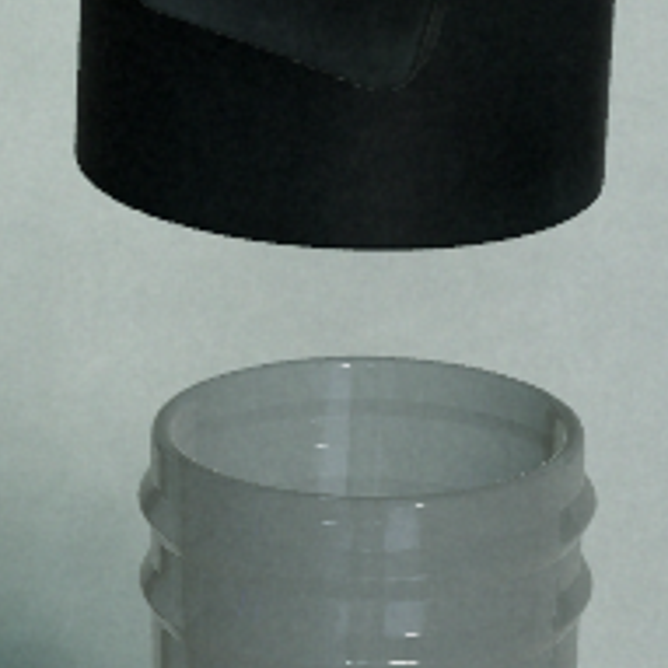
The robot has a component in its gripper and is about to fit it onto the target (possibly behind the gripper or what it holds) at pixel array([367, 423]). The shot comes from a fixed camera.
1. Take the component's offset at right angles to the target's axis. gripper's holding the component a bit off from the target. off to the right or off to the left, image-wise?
to the left
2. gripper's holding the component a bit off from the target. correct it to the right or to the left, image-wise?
to the right
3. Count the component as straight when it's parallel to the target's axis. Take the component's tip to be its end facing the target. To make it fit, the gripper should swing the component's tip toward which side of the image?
Right
